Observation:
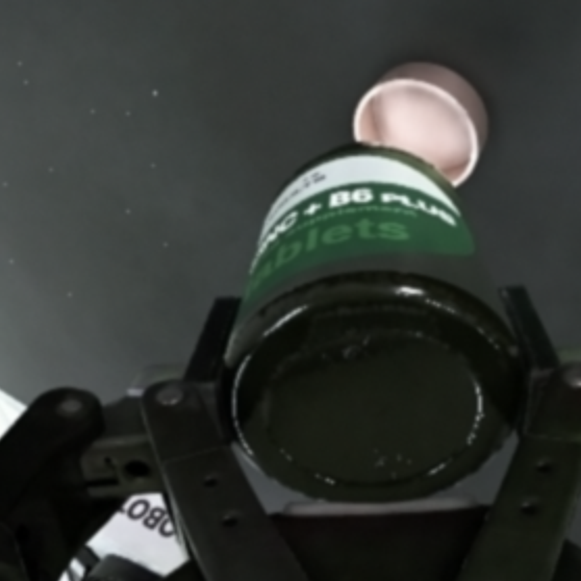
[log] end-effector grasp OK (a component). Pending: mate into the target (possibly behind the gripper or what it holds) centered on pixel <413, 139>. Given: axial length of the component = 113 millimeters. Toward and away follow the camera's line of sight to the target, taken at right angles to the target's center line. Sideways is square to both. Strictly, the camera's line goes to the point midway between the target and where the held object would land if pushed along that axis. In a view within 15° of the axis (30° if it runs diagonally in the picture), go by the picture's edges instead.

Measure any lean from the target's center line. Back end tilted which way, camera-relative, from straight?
Toward the camera.

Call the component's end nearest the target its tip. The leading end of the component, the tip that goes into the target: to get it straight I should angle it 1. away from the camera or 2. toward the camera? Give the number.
2

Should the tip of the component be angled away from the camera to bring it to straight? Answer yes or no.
no

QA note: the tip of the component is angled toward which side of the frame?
Left

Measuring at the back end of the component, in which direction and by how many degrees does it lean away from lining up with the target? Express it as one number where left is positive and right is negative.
-14.0°
